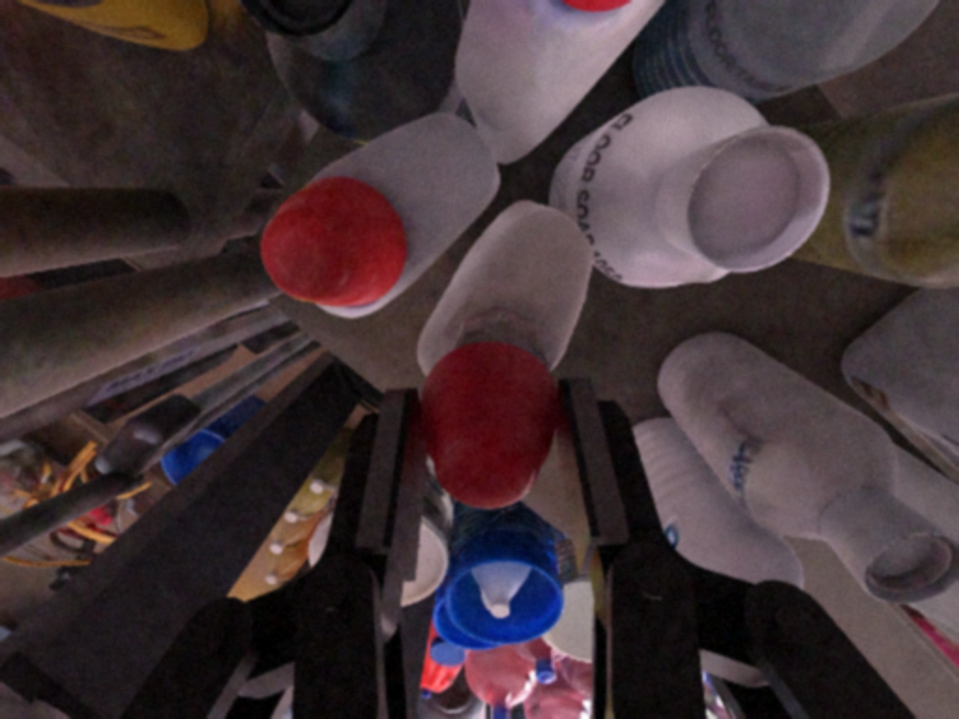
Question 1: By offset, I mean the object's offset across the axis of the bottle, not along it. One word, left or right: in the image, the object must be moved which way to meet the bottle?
right
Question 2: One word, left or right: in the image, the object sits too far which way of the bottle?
left
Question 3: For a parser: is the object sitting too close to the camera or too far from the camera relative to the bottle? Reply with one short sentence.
It is too far from the camera.
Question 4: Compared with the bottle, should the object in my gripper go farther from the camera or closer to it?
It should go closer to the camera.
